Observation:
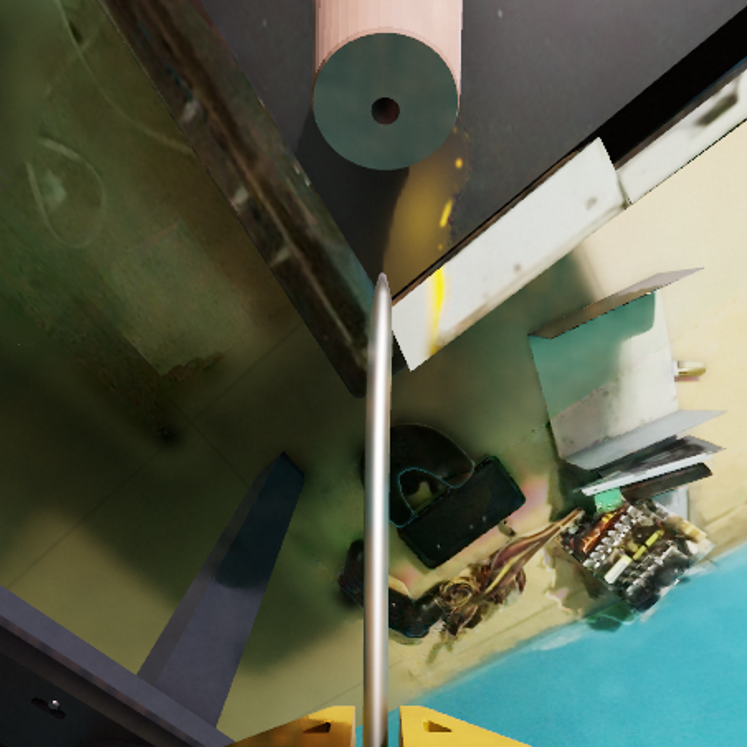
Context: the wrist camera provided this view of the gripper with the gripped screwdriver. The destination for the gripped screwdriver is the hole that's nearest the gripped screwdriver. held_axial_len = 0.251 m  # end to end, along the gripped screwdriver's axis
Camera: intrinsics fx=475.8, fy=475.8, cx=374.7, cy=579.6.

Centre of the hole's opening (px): (385,111)
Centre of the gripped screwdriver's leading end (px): (382,275)
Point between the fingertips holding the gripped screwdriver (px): (377,722)
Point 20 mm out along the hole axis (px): (383,212)
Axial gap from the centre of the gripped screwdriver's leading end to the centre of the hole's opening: 32.6 mm
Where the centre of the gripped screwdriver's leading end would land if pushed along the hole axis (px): (385,111)

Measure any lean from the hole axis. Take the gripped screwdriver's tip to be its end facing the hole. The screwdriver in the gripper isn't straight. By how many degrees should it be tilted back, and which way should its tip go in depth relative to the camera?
8°, tip toward the camera

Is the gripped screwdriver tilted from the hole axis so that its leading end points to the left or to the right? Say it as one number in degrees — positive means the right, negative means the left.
0
